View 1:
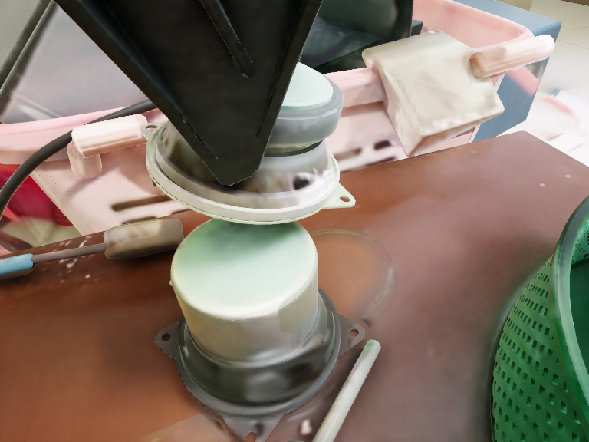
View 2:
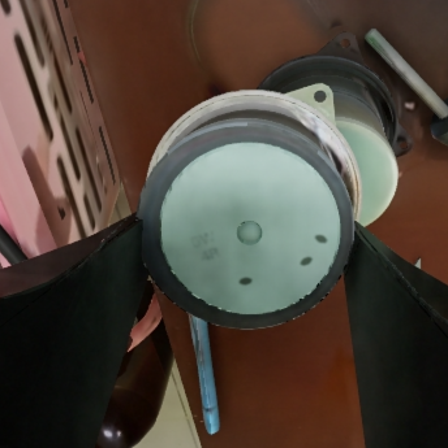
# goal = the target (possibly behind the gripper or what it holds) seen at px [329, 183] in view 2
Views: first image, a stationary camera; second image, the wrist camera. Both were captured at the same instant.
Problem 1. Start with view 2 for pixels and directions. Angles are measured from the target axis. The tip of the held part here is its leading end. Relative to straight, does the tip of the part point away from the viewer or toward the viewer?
away

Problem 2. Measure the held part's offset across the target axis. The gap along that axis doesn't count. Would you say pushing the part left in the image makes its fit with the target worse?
Yes

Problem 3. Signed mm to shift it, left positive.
-28.7 mm

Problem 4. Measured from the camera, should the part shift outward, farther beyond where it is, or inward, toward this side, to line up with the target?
Outward

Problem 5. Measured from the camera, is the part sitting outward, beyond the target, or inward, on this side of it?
Inward

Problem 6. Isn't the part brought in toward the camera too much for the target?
Yes

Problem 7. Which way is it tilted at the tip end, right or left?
left
